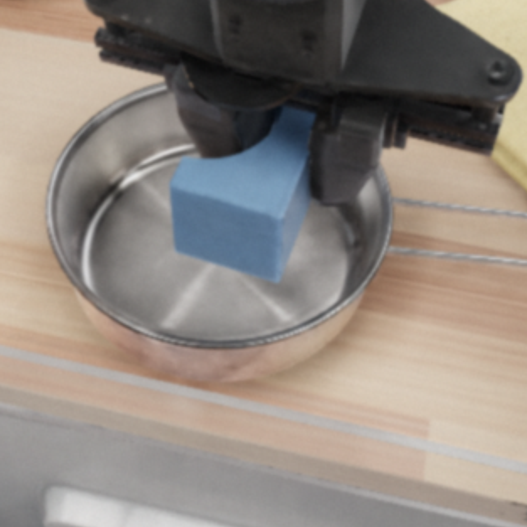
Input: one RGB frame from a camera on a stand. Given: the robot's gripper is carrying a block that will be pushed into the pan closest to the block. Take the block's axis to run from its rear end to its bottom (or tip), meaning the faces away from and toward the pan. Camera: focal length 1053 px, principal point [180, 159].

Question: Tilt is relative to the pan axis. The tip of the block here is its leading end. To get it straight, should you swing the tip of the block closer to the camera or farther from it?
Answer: closer
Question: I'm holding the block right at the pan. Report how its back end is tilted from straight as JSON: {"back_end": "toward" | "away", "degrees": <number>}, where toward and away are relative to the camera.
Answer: {"back_end": "toward", "degrees": 2}
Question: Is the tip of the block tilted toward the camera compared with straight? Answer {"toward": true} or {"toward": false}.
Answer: {"toward": false}
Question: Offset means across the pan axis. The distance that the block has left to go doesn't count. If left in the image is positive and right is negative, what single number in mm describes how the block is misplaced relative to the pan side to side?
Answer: -12.4 mm
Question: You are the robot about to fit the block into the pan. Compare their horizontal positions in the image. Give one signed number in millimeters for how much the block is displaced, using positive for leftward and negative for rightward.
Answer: -12.4 mm
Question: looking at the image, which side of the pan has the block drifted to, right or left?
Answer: right
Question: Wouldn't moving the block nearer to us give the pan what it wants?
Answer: Yes
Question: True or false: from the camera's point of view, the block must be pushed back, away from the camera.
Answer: False
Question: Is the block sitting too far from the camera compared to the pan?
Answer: Yes
